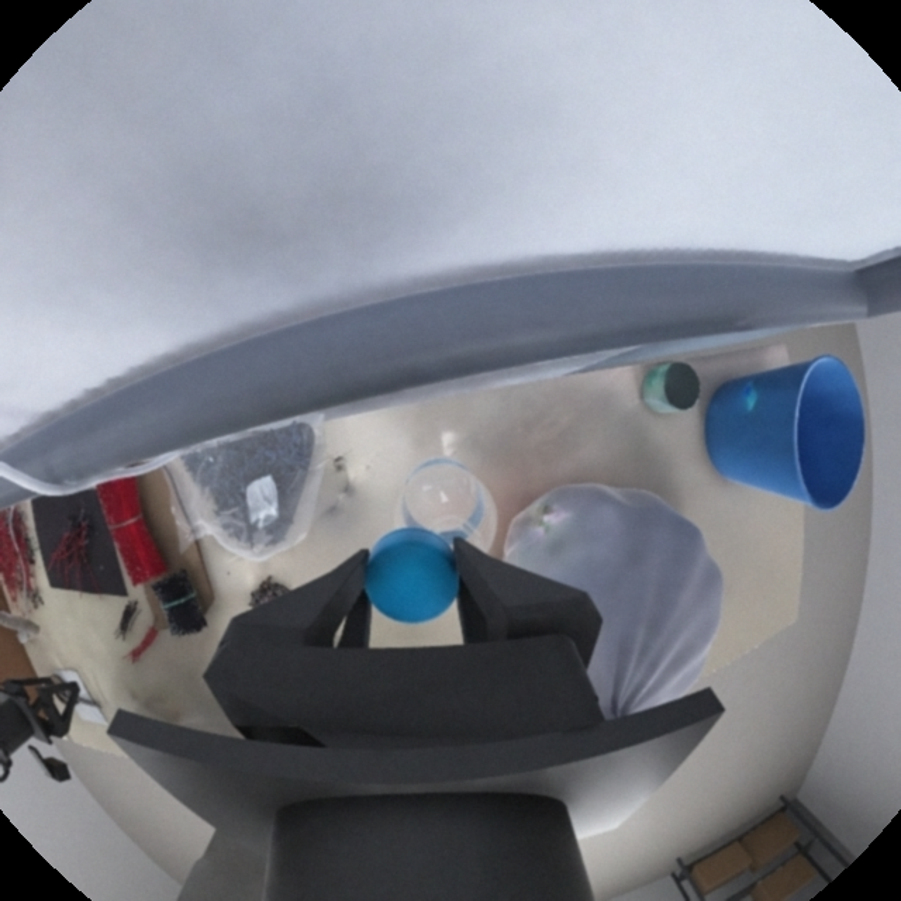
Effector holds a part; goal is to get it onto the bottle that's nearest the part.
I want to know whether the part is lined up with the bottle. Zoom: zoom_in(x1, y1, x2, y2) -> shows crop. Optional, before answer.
zoom_in(320, 460, 540, 680)
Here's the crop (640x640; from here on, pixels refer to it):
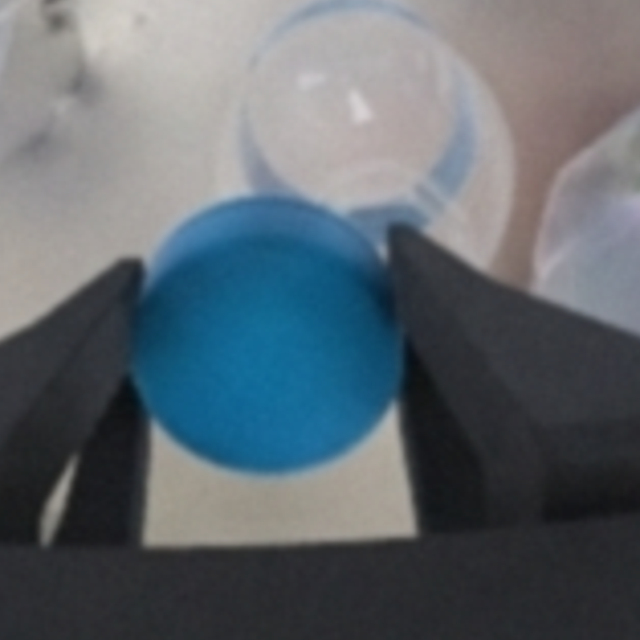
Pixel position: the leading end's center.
[268, 313]
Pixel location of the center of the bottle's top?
[385, 276]
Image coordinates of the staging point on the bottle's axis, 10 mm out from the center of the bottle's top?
[389, 297]
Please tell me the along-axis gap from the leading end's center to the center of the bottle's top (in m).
0.0335 m
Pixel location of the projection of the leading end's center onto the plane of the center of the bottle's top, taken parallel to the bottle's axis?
[276, 238]
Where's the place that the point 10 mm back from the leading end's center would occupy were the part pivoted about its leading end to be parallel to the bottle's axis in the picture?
[265, 342]
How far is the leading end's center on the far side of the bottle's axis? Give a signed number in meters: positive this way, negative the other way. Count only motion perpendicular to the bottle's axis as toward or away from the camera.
-0.0070
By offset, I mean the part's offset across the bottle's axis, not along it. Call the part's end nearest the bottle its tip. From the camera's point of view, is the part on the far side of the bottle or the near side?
The near side
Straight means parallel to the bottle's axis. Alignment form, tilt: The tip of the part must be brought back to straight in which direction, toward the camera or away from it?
The tip must be brought back 6° away from the camera.
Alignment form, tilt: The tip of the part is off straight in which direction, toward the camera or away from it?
The tip is off straight by 6° toward the camera.
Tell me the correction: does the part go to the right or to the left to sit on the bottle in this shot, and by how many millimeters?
To the right, 16.6 millimeters
